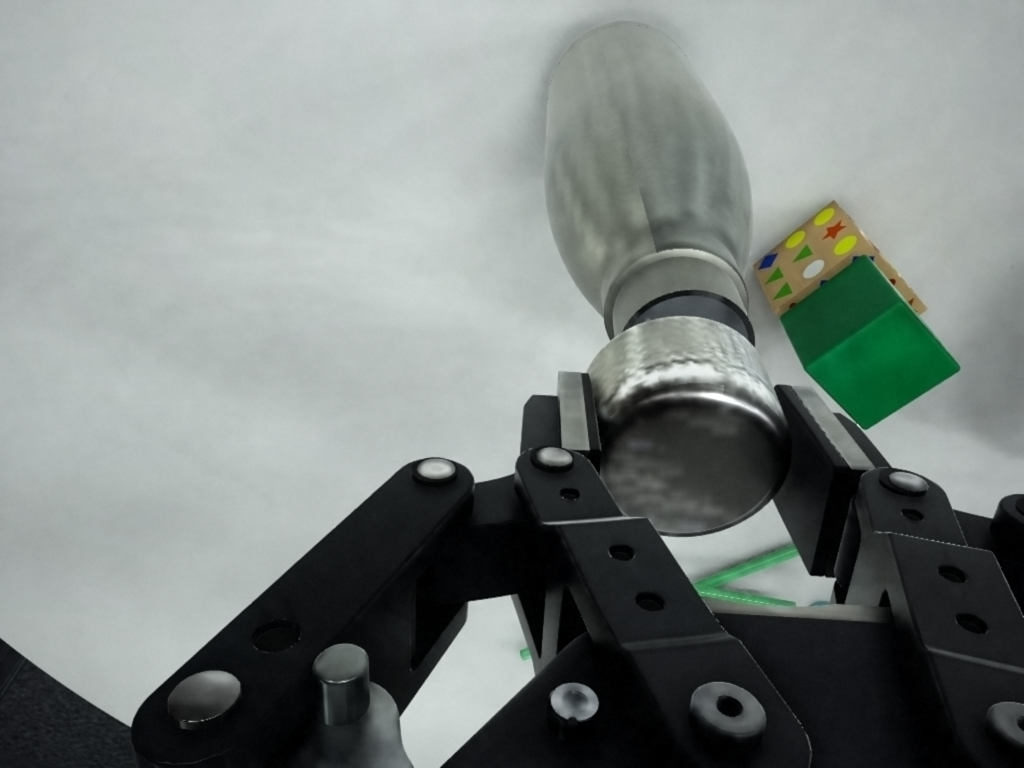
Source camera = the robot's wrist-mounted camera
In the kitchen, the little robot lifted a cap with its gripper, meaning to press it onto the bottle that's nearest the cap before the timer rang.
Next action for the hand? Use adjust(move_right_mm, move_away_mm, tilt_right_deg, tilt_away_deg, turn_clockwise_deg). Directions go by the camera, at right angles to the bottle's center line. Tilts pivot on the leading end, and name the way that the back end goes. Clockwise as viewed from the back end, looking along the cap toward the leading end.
adjust(5.1, 2.6, 0, -1, 0)

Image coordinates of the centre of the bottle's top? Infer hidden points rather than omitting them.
(685,351)

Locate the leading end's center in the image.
(671,391)

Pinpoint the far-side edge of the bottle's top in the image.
(698,405)

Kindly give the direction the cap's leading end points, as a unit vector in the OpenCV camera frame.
[0.04, -0.57, 0.82]

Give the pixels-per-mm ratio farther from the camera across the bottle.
3.6

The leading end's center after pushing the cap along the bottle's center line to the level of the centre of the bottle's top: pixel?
(661,347)
